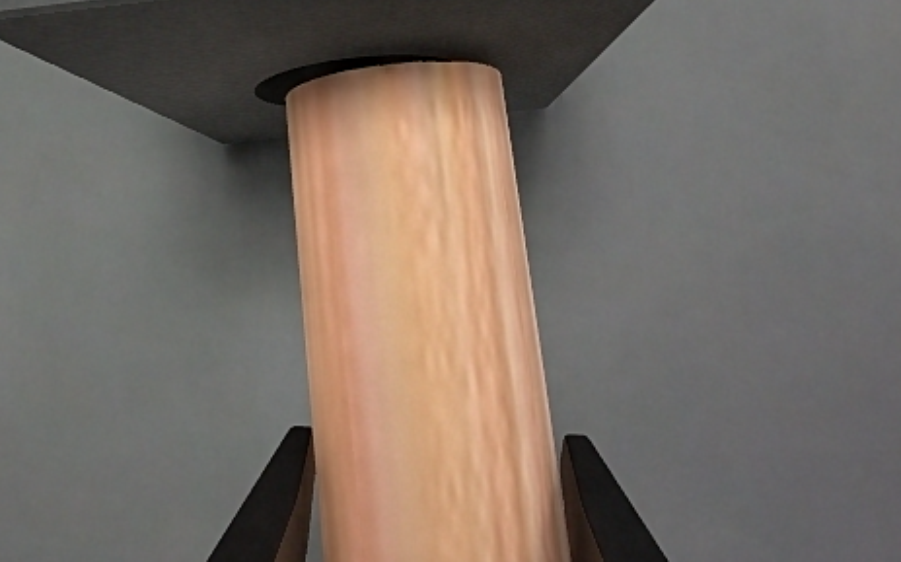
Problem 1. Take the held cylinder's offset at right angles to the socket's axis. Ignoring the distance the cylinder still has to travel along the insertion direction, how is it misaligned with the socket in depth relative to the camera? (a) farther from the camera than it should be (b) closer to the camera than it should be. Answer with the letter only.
b

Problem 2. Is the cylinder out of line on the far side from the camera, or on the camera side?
On the camera side, 4 mm.

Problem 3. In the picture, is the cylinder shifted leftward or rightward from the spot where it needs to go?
It's shifted rightward.

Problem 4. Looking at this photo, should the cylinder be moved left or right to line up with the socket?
It should be moved left.
